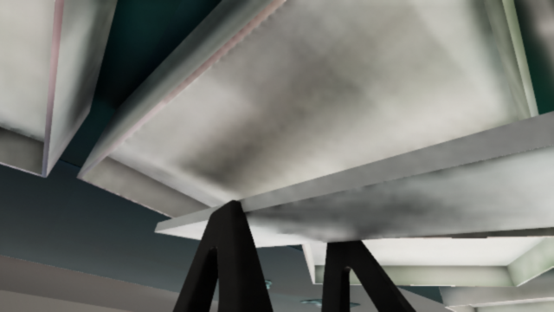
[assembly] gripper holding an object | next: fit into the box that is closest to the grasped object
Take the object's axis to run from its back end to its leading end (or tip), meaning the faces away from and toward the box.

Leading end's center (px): [307, 216]
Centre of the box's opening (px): [283, 169]
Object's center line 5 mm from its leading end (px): [306, 229]
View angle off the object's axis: 77°
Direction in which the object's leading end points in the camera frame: [0.07, -0.91, 0.42]
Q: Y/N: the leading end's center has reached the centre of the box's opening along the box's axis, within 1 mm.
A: No
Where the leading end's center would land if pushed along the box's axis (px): [306, 167]
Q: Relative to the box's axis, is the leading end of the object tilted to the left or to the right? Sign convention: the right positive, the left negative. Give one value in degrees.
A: 1
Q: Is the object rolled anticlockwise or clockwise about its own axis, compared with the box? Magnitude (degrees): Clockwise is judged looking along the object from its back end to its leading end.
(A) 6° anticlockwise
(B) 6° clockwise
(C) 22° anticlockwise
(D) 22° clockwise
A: A
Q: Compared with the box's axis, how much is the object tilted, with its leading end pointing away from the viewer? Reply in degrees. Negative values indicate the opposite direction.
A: -13
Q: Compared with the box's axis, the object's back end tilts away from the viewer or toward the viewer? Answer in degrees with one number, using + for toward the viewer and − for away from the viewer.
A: -13
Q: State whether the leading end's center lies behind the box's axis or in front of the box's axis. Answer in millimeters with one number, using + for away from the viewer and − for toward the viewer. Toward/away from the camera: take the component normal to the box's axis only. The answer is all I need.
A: -1.7
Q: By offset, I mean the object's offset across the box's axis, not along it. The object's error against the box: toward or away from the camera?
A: Toward
